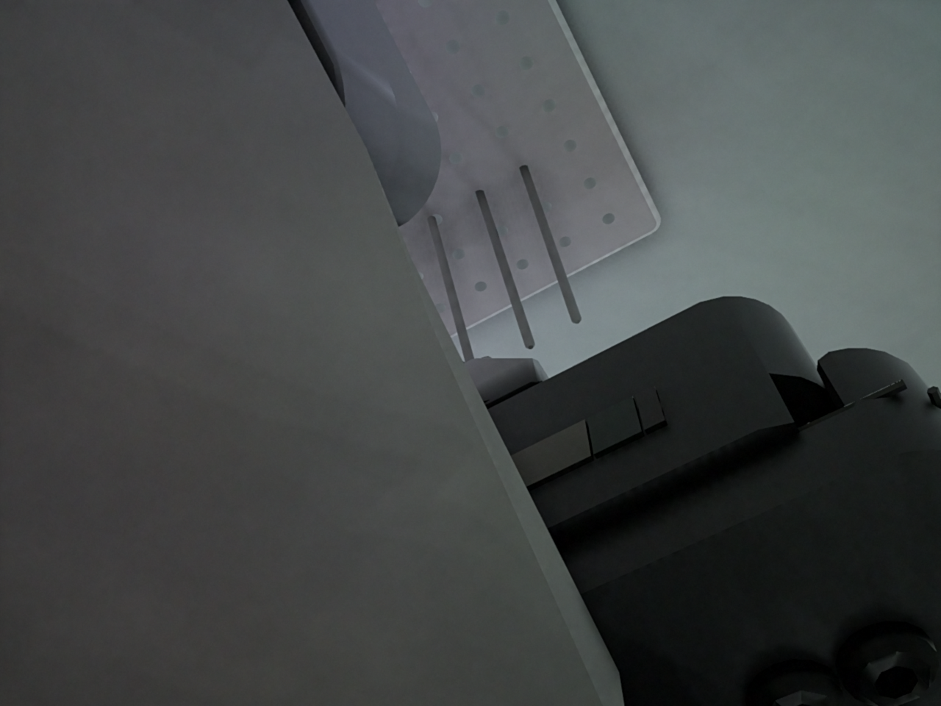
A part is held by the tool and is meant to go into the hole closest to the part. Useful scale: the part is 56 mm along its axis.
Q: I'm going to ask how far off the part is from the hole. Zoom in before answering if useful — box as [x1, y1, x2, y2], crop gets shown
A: [370, 160, 500, 290]
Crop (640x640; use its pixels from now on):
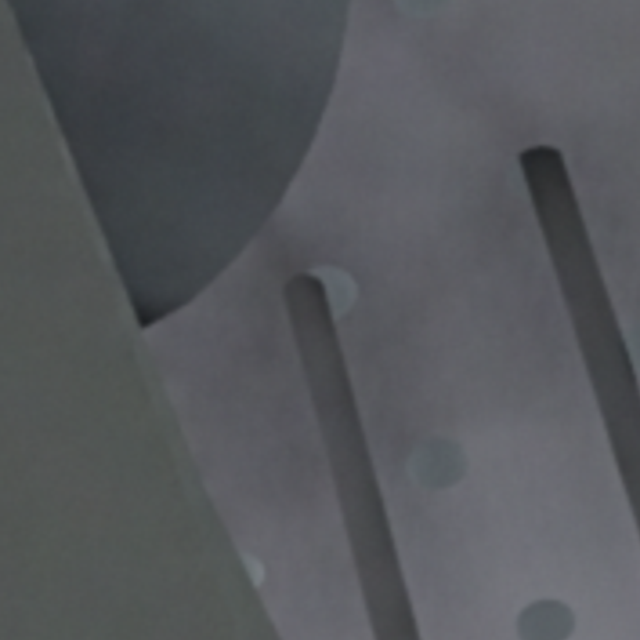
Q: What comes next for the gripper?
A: Swing the part's tail end 2° to the left and 7° nearer to the camera, pivoting on its leading end. Move the part 0.8 mm to the right and 1.2 mm further from the camera. Then slide it straight in.
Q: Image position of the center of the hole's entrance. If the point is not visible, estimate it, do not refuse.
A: (323, 293)
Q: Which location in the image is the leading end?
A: (300, 281)
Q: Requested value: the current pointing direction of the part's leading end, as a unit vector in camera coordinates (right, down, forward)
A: [-0.20, -0.72, 0.67]
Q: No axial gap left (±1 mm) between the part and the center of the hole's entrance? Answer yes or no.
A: yes
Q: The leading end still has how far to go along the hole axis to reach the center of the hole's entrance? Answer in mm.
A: 0.6 mm
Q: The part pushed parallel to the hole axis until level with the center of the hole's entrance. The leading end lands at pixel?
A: (298, 272)
